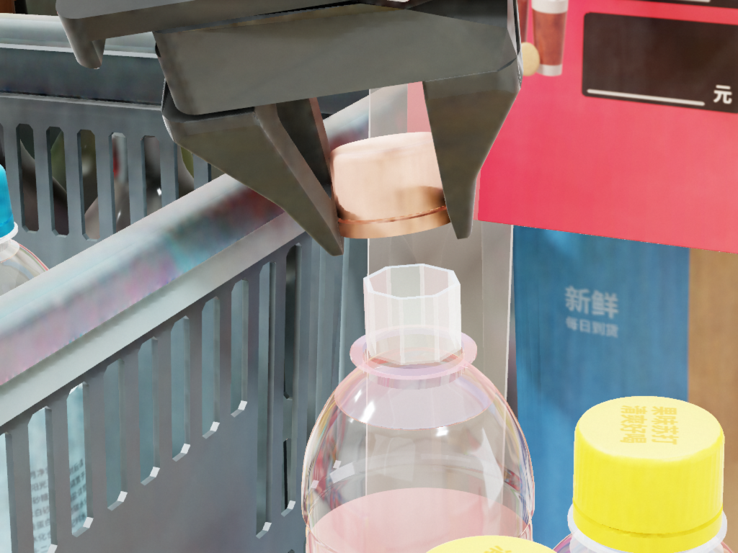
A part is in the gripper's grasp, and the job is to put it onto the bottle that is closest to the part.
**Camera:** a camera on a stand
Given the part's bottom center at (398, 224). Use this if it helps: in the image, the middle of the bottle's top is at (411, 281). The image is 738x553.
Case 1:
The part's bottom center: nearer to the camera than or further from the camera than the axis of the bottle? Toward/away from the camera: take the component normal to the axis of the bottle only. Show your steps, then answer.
Bottom at (398, 224), bottle at (411, 281)
Gap along the axis ≈ 12.5 mm
Pushed straight on, it lands at (400, 271)
Its miss has a component of 10.0 px further from the camera
Scale that way ≈ 1.48 px/mm
Offset = 10.0 / 1.48 = 6.8 mm
So: further
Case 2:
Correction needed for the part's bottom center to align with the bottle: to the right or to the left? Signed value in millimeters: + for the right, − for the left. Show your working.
Bottom at (398, 224), bottle at (411, 281)
Gap along the axis ≈ 12.5 mm
Pushed straight on, it lands at (400, 271)
Its miss has a component of 11.0 px to the left
Scale that way ≈ 4.05 px/mm
Offset = 11.0 / 4.05 = 2.7 mm
So: 2.7
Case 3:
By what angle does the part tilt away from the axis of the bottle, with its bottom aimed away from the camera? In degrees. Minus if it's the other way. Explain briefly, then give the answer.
Bottom at (398, 224)
20 mm back along its center line: (386, 144)
If it were straight, that would be at (396, 146)
The difference has a component of 3.9 px further from the camera
At about 1.21 px/mm, that's 3.9 / 1.21 = 3.2 mm
Its back end leans asin(3.2 / 20) = 9° that way, so its bottom points nearer to the camera
So: -9
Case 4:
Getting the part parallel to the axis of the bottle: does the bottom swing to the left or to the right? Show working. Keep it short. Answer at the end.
Bottom at (398, 224)
20 mm back along its center line: (386, 144)
If it were straight, that would be at (396, 146)
The difference has a component of 9.5 px to the left
At about 4.12 px/mm, that's 9.5 / 4.12 = 2.3 mm
Its back end leans asin(2.3 / 20) = 7° that way, so its bottom points to the right
So: left
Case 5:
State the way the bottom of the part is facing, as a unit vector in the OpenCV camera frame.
[0.15, 0.97, 0.21]
